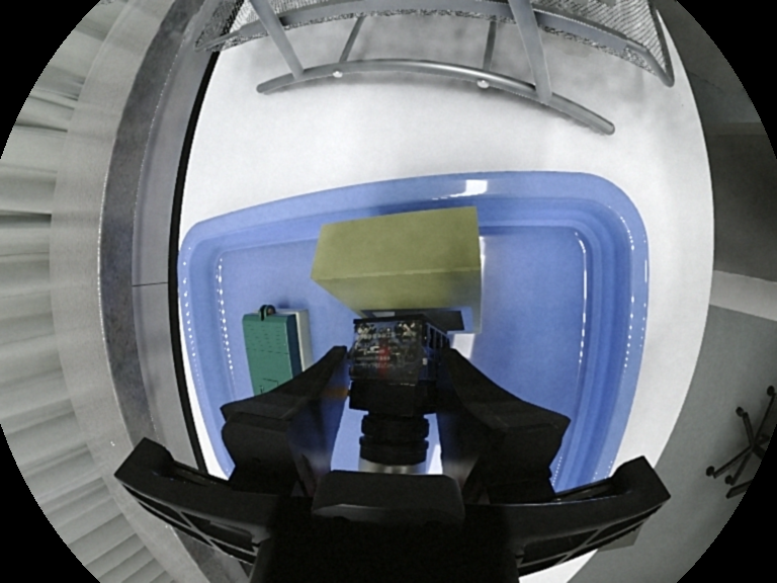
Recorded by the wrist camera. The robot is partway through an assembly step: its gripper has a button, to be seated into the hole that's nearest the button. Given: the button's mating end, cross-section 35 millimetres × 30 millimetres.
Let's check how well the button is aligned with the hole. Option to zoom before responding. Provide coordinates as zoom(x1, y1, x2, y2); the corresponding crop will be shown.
zoom(280, 270, 520, 510)
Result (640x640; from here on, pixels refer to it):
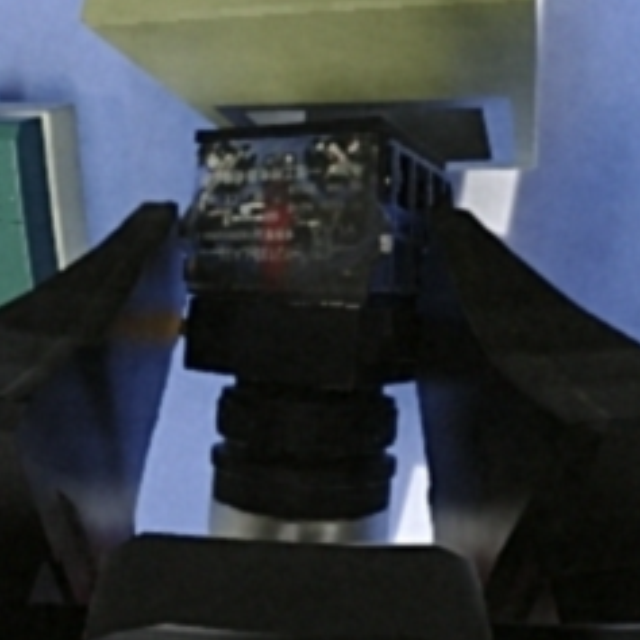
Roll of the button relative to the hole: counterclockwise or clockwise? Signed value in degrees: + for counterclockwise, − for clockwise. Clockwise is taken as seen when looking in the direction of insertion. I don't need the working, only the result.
11.9
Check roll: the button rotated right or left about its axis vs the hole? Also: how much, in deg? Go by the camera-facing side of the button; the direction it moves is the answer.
Left, 11.9 degrees
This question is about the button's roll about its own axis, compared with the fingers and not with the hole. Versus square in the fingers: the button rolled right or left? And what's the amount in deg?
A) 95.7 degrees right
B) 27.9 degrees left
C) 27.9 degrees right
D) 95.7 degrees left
B
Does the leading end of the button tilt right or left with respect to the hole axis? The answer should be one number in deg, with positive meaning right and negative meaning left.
-0.3
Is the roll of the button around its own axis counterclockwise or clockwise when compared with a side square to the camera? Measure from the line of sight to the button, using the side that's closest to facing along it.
Counterclockwise
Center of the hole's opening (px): [378, 139]
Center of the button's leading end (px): [325, 145]
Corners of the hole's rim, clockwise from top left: [243, 112], [482, 106], [493, 161], [301, 162]
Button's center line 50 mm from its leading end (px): [305, 443]
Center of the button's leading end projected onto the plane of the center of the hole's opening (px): [326, 136]
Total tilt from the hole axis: 1.4 degrees
